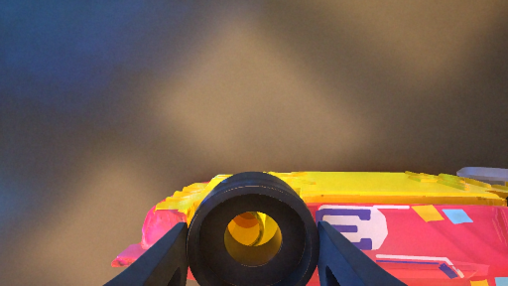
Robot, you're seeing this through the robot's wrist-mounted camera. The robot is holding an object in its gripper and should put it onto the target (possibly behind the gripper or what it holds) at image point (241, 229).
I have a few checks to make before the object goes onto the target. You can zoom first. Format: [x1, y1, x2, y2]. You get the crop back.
[170, 116, 340, 286]
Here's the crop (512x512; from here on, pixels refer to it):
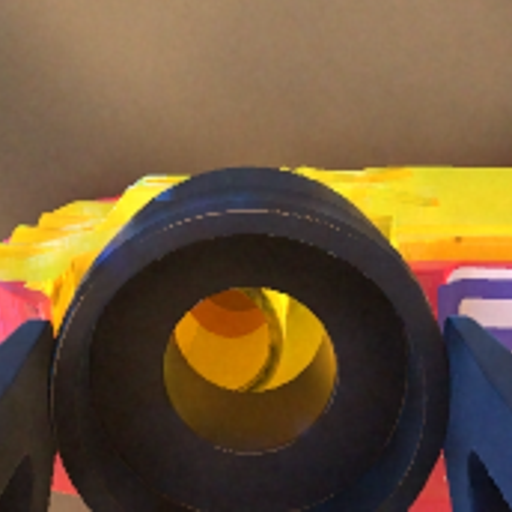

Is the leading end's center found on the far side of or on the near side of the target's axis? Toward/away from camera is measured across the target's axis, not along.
Near side

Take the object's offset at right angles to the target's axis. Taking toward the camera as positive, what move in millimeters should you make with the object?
-5.9 mm

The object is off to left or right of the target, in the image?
Right

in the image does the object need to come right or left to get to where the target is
left

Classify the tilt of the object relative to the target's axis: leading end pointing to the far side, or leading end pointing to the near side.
Near side

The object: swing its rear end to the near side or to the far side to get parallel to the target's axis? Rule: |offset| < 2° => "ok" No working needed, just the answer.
Near side

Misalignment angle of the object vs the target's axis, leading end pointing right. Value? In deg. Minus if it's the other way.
-5

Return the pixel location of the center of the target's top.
[215, 341]

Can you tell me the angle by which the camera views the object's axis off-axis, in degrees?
24°

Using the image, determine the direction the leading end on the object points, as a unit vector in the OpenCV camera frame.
[-0.01, -0.15, 0.99]

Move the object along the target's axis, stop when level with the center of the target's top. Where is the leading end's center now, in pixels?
[251, 310]
